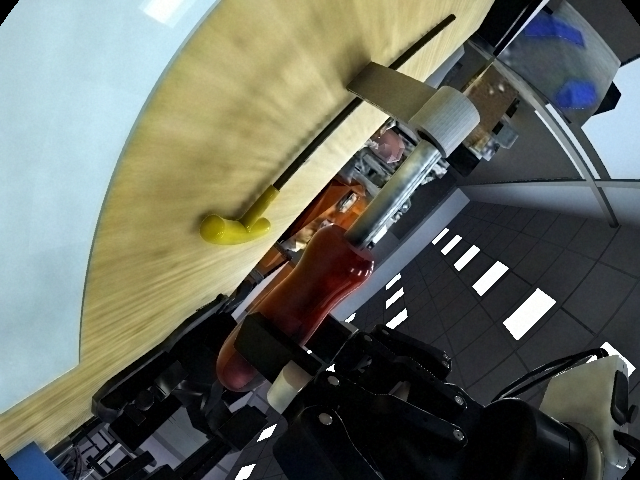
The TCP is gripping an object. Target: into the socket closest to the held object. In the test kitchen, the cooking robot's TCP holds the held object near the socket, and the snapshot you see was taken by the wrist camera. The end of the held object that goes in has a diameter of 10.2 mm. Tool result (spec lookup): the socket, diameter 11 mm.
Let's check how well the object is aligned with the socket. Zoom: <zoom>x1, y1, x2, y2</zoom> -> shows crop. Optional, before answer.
<zoom>350, 80, 480, 210</zoom>
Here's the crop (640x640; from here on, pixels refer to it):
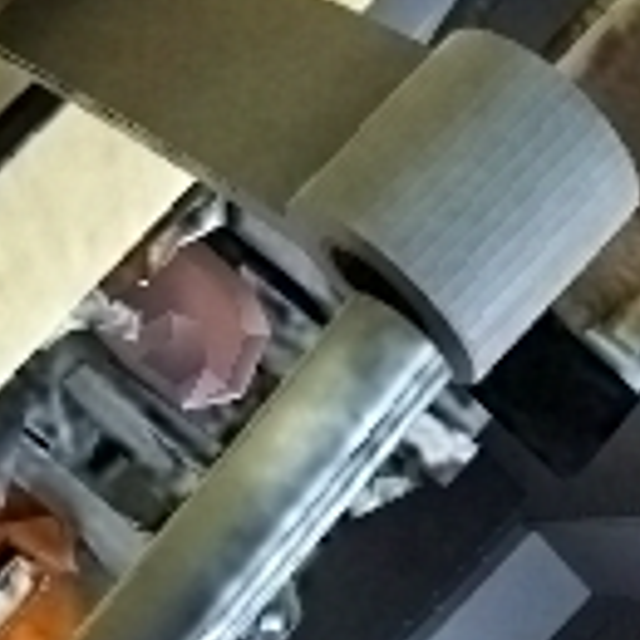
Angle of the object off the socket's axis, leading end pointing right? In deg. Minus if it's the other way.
-4
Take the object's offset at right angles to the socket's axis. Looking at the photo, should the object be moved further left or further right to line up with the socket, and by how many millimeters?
Further left, 3.5 mm
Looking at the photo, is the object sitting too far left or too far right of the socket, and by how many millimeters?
Too far right, 3.5 mm
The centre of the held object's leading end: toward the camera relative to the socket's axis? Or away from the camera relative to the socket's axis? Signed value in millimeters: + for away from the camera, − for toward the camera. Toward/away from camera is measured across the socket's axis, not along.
-4.4
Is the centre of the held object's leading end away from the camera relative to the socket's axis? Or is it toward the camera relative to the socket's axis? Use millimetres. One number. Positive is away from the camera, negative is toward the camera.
-4.4
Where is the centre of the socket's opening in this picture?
(379, 295)
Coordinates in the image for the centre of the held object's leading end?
(403, 333)
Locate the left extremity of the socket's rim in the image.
(330, 249)
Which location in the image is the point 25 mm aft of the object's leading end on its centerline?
(210, 567)
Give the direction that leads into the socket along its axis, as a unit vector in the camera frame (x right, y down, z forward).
[0.66, -0.69, -0.30]
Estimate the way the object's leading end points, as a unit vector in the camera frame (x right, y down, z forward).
[0.61, -0.74, -0.30]
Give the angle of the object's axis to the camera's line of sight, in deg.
77°
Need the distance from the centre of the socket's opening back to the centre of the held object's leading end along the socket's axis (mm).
2.1 mm
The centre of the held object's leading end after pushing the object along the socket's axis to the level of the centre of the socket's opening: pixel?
(420, 315)
